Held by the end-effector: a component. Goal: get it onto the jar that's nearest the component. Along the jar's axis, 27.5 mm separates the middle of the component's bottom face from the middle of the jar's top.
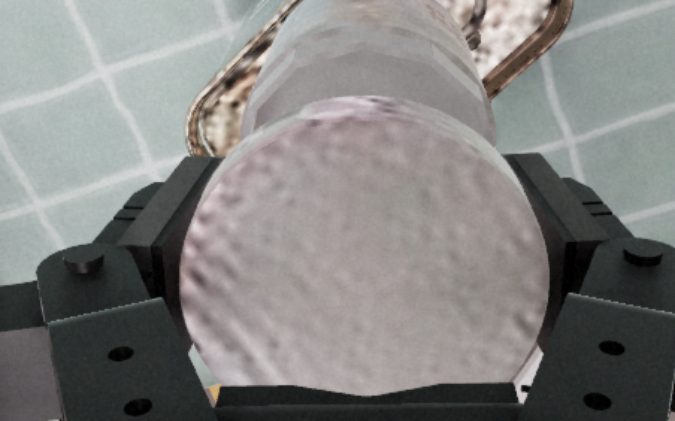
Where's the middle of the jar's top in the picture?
(367, 166)
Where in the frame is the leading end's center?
(364, 259)
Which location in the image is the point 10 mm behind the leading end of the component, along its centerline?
(364, 291)
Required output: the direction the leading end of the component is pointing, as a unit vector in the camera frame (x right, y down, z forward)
[-0.01, -0.34, 0.94]
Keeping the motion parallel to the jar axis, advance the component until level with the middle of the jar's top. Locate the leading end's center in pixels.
(366, 176)
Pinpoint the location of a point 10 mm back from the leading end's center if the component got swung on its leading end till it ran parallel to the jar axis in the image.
(362, 297)
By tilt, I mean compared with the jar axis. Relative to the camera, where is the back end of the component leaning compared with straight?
Toward the camera
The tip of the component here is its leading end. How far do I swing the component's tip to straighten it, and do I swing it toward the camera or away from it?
6°, toward the camera
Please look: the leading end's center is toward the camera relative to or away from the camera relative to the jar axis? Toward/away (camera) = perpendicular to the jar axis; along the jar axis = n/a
Away
